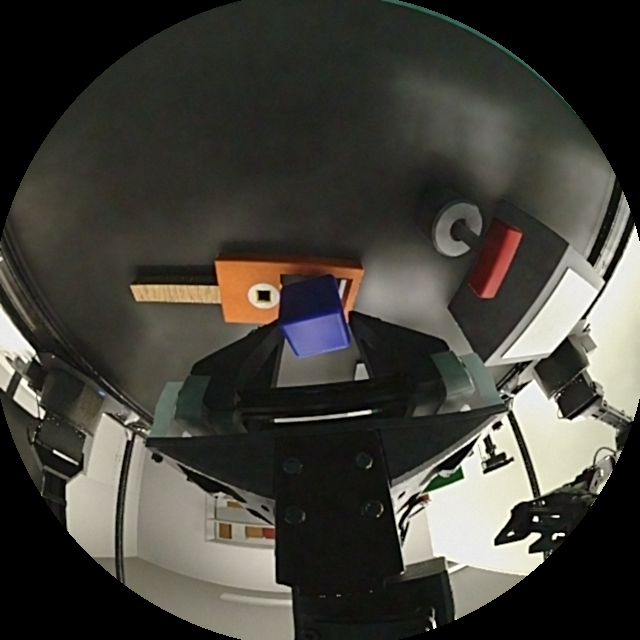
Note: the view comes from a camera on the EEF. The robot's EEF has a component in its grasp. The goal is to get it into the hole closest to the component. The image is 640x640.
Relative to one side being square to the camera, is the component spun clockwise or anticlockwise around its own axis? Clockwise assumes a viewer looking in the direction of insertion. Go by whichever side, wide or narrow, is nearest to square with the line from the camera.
Anticlockwise

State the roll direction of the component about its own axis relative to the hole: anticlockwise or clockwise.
Anticlockwise

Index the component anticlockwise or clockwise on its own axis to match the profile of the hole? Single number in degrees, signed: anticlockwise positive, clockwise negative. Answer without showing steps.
-22.4

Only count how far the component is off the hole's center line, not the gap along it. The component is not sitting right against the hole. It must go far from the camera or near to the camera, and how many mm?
Far from the camera, by 5.8 mm.

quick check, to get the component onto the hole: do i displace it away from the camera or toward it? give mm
away from the camera, 5.8 mm

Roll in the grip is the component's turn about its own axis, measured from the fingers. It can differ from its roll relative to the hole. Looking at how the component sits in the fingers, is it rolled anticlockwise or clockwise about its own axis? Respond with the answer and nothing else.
Anticlockwise

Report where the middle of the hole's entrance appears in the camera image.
[313, 299]

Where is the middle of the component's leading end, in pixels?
[312, 297]

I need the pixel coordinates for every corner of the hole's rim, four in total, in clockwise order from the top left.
[280, 273], [352, 278], [341, 320], [278, 317]

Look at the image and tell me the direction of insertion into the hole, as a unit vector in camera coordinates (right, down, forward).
[-0.08, -0.70, 0.71]

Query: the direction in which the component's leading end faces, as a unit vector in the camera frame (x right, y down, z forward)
[-0.09, -0.69, 0.72]

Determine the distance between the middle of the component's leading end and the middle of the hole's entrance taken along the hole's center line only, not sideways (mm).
5.2 mm

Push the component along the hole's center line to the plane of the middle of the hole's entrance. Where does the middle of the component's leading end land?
[312, 293]

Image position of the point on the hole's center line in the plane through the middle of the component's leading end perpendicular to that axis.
[313, 303]
